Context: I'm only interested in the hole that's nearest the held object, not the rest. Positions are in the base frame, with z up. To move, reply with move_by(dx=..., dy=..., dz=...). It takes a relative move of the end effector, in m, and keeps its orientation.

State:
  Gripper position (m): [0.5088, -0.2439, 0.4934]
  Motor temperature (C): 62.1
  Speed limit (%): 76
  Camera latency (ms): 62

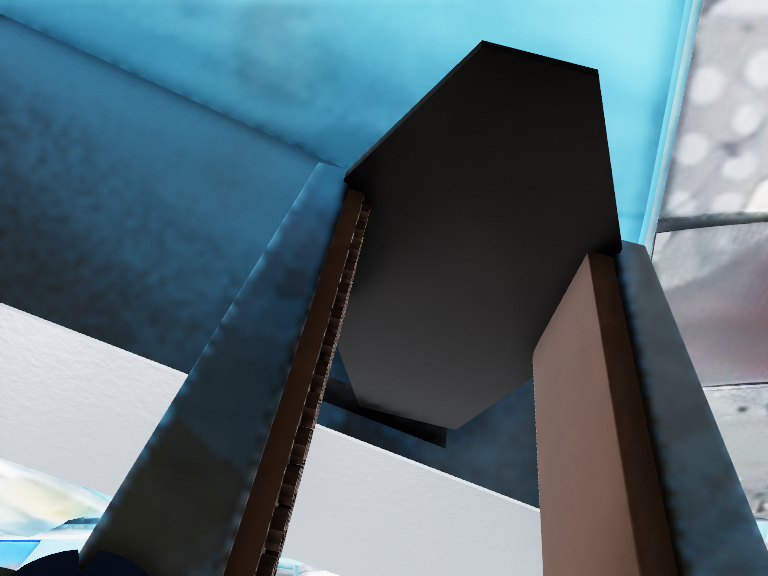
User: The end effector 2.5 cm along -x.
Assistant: move_by(dx=-0.0250, dy=0.0000, dz=0.0000)

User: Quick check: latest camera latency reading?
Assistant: 62 ms
